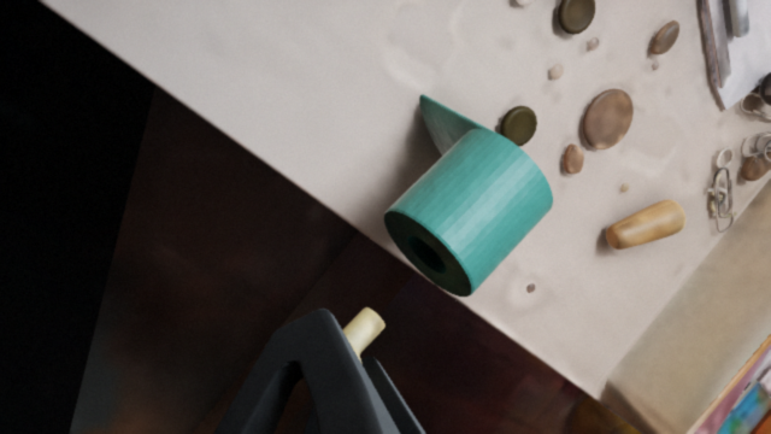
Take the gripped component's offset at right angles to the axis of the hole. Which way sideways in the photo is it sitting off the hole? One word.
right
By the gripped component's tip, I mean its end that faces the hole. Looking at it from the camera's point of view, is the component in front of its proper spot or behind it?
behind
